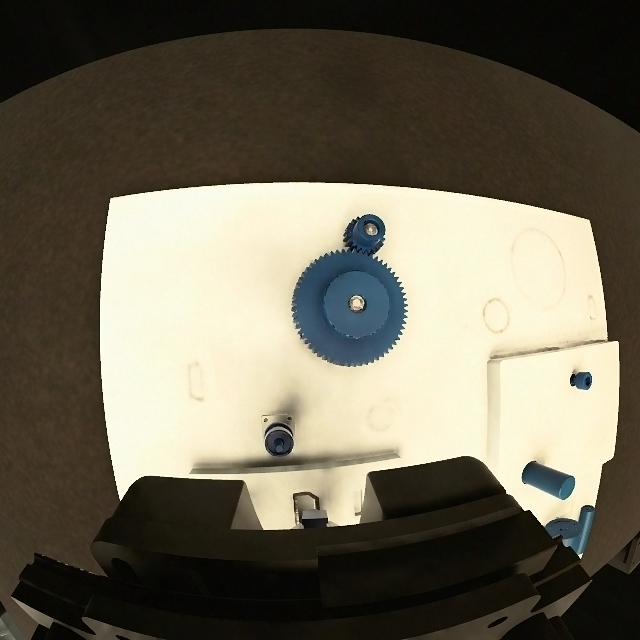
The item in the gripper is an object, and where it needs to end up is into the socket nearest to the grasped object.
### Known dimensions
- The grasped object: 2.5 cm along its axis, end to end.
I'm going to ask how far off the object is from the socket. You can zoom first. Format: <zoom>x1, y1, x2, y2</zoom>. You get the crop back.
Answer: <zoom>260, 460, 360, 560</zoom>
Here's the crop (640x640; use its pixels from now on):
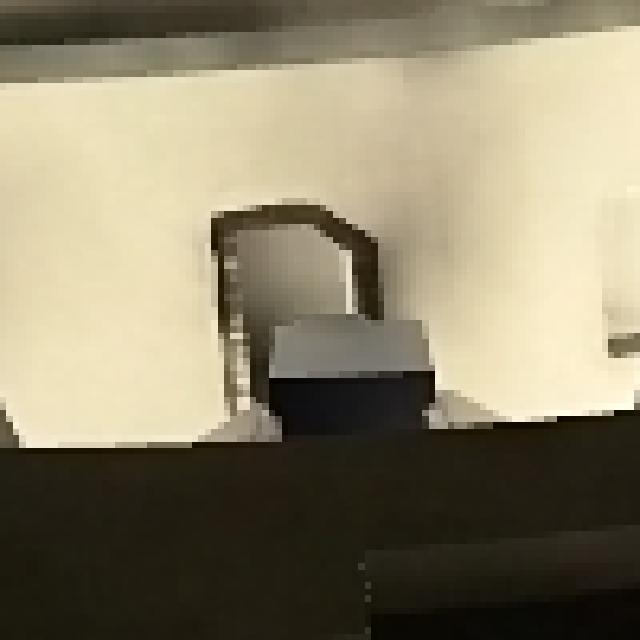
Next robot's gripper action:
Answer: Swing the object's tail end 3.2 degrees to the right and 14.8 degrees further from the camera, pivoting on its leading end. Move the object 2.6 mm to the left and 5.9 mm nearer to the camera. Then push it straight in.
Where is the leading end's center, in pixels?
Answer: (353,409)
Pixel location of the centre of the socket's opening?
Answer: (299,316)
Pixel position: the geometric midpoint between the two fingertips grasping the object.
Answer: (344,442)
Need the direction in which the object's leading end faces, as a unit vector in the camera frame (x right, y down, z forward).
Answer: [-0.03, 0.33, 0.94]
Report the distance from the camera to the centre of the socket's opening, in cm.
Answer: 18.5 cm
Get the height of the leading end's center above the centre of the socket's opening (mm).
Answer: 7.7
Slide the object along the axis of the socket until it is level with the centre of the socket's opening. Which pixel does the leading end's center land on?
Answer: (342,365)
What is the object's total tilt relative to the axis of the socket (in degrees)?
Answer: 15.1
